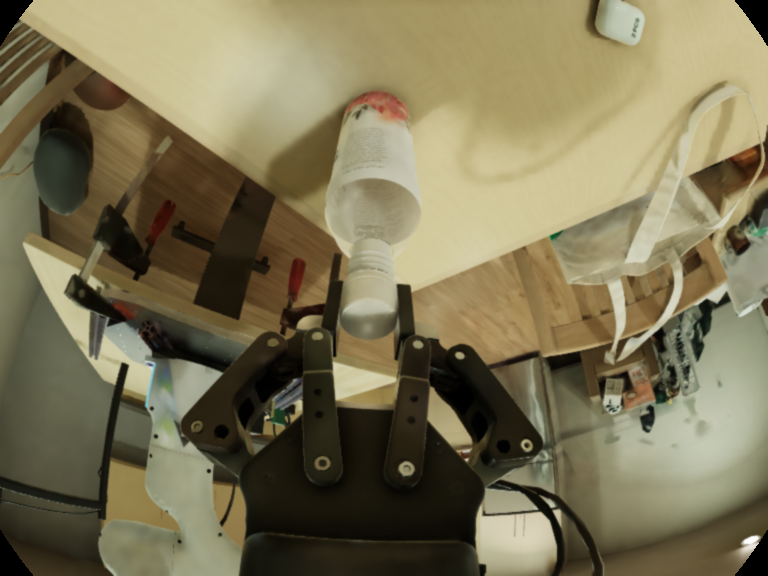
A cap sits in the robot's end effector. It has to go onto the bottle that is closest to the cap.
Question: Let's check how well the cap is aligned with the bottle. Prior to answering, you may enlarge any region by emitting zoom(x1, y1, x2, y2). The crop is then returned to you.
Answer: zoom(310, 240, 420, 350)
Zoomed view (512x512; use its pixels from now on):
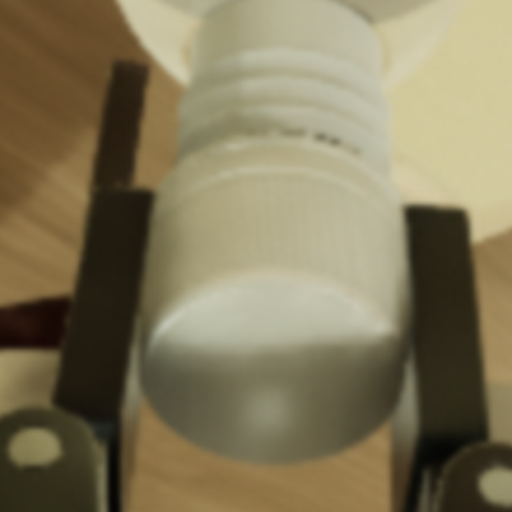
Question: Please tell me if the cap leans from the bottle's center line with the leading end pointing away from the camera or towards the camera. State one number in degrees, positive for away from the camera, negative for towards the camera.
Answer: 18
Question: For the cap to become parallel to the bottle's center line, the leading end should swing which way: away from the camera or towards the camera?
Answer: Towards
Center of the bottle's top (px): [282, 191]
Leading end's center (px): [278, 241]
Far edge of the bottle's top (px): [280, 247]
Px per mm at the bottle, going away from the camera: 4.6
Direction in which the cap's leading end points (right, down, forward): [0.00, -0.62, 0.78]
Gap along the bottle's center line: 6.8 mm
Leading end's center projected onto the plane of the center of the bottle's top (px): [279, 194]
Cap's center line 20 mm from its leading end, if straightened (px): [273, 391]
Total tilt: 18°
